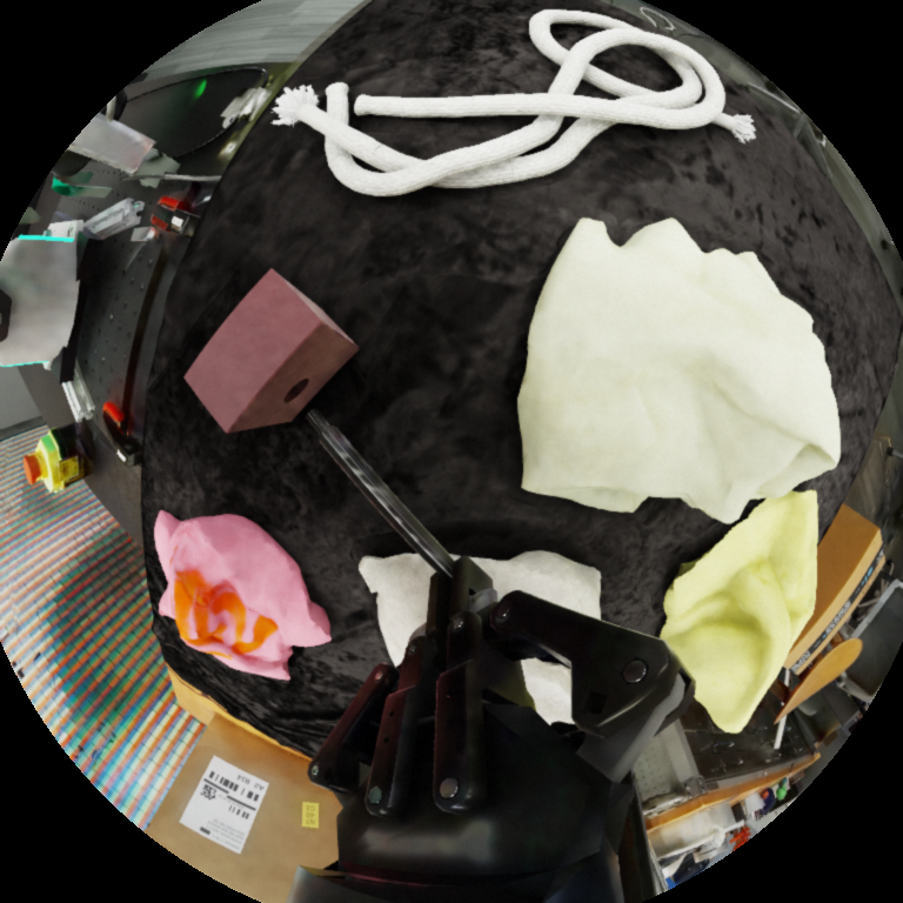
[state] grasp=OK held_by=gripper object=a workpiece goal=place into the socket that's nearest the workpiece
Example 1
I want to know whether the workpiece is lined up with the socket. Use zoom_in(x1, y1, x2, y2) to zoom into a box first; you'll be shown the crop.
zoom_in(250, 350, 380, 480)
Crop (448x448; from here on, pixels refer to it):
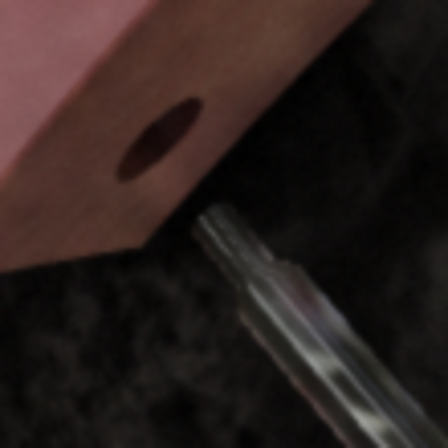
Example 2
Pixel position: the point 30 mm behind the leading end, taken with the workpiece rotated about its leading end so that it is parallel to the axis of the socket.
[367, 382]
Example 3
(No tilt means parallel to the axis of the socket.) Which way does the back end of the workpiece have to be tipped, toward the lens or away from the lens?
Away from the lens
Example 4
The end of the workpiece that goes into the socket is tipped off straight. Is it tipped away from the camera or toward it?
away
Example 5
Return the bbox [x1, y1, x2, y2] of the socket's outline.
[115, 96, 202, 182]
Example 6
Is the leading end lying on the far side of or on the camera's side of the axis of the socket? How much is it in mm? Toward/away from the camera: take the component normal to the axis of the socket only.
camera's side, 1.7 mm
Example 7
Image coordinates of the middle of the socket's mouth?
[159, 139]
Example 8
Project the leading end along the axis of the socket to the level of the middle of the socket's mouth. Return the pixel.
[146, 147]
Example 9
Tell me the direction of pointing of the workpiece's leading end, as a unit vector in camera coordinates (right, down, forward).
[-0.66, -0.75, -0.03]
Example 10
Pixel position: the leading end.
[210, 217]
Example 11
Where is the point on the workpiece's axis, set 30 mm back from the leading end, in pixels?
[353, 392]
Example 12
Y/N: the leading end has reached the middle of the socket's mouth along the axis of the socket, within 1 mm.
no
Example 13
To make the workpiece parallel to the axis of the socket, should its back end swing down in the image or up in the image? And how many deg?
up, 3.9°
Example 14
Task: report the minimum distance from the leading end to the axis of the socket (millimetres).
2.6 mm
